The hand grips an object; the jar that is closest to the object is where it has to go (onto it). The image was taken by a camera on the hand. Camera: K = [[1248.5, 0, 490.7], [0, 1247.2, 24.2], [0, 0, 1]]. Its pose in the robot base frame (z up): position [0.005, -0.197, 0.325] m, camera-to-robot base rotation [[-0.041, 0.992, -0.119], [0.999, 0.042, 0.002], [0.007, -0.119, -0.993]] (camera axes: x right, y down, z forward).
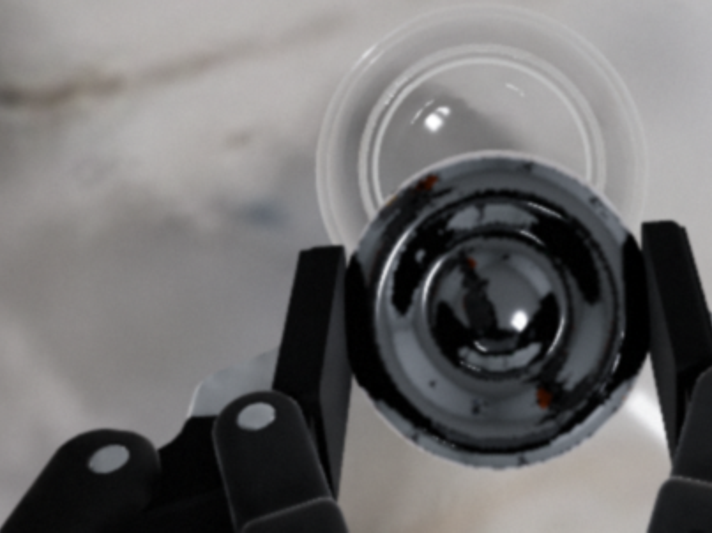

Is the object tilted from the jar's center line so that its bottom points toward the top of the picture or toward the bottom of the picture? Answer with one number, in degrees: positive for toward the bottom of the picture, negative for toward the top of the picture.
0
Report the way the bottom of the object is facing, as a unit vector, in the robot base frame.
[0.01, 0.01, -1.00]
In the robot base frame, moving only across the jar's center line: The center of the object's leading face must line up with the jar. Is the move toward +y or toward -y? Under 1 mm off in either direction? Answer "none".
-y
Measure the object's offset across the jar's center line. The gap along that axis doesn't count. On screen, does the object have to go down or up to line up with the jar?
Up
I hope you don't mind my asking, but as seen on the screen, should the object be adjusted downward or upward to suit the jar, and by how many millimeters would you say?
Upward, 24 mm
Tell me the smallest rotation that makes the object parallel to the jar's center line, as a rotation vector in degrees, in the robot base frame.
[-1, 0, 0]
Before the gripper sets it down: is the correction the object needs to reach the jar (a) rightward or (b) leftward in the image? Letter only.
b
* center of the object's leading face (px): (497, 302)
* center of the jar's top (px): (482, 166)
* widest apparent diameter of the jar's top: 247 px
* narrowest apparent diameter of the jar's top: 240 px
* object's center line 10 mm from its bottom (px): (496, 308)
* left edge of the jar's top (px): (359, 166)
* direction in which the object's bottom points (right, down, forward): [0.00, 0.13, 0.99]
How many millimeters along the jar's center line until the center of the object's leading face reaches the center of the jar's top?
Unclear from nearly end-on: roughly 20 to 45 mm. A side view would help.
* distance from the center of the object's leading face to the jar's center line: 24 mm
